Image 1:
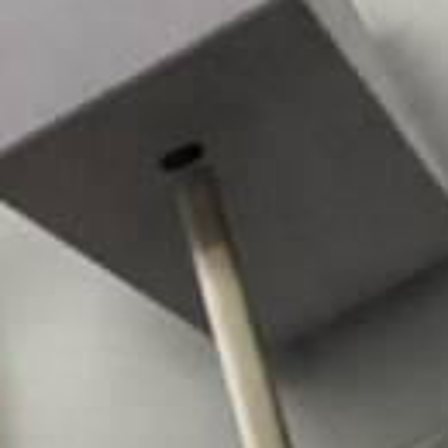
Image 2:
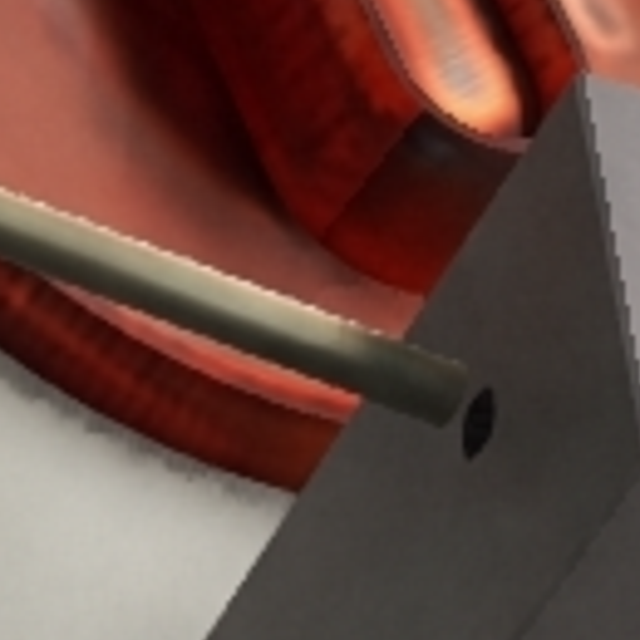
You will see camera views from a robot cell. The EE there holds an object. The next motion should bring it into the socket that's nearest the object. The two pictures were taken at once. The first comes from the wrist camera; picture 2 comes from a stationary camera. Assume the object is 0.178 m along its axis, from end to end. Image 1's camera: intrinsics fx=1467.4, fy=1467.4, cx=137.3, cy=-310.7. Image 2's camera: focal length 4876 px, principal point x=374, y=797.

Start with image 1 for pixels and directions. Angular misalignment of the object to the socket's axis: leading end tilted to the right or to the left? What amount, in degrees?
right, 7°

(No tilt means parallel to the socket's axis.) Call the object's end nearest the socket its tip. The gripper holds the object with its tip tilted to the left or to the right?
The tip is tilted to the right.

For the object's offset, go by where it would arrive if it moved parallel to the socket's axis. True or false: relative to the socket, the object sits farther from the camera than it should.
False

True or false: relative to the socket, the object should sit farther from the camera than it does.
True
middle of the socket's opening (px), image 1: x=182, y=157
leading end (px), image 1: x=192, y=175
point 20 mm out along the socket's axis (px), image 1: x=255, y=336
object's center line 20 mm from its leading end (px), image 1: x=247, y=370
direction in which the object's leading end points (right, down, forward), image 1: [-0.23, -0.70, 0.68]
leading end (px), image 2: x=451, y=396
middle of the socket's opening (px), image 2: x=478, y=423
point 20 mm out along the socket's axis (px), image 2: x=225, y=355
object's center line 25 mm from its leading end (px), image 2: x=132, y=274
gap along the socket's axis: 4 mm
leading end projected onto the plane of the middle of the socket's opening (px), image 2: x=496, y=408
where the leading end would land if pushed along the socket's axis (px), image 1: x=180, y=146

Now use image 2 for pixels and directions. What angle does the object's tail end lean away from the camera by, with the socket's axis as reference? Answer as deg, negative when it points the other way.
4

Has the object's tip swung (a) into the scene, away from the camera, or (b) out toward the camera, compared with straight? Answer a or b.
b
